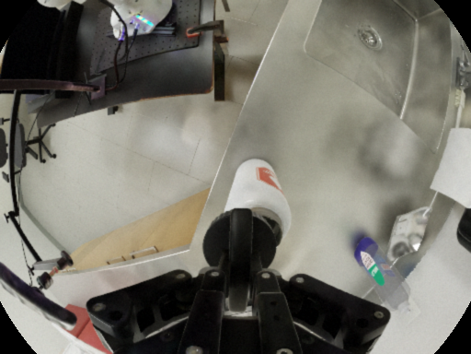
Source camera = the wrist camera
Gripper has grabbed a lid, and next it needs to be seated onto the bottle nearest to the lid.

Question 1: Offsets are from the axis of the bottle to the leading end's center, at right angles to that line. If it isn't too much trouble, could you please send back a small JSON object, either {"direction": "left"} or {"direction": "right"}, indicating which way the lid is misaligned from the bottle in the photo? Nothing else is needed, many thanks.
{"direction": "left"}
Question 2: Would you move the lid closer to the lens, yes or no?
No
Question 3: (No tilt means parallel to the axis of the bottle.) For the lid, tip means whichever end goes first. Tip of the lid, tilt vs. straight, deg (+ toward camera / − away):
-15°
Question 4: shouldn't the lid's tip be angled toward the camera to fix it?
yes
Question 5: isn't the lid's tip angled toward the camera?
no
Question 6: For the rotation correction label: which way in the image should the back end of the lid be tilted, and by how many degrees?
Left, 4°
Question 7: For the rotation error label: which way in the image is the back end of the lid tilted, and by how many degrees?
Right, 4°
